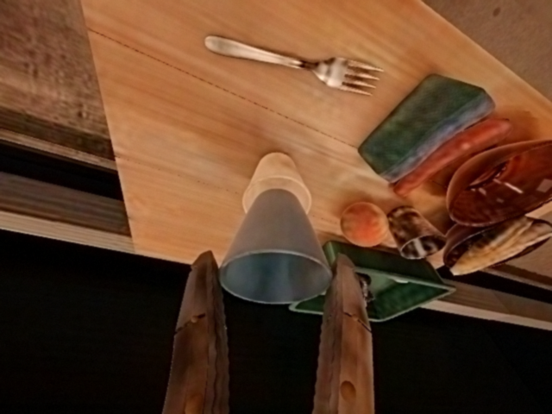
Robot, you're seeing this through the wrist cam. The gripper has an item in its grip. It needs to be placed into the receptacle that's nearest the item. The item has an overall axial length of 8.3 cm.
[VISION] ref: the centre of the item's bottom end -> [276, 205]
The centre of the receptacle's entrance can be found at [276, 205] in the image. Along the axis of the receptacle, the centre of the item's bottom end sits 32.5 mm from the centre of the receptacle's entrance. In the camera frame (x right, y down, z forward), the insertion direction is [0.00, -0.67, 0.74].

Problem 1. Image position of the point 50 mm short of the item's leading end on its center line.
[275, 245]
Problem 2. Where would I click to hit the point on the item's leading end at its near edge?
[276, 187]
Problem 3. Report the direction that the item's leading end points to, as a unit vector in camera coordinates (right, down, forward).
[0.02, -0.68, 0.74]
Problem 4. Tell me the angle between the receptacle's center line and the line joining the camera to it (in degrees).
42°
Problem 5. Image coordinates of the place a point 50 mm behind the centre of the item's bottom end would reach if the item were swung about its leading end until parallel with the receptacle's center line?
[276, 245]
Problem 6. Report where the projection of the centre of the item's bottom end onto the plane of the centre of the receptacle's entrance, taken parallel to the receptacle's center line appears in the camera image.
[276, 187]
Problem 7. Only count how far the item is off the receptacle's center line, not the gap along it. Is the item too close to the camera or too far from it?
Too close
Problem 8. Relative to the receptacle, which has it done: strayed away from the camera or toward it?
toward
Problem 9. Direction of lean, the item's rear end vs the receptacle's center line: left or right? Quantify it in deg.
left, 1°
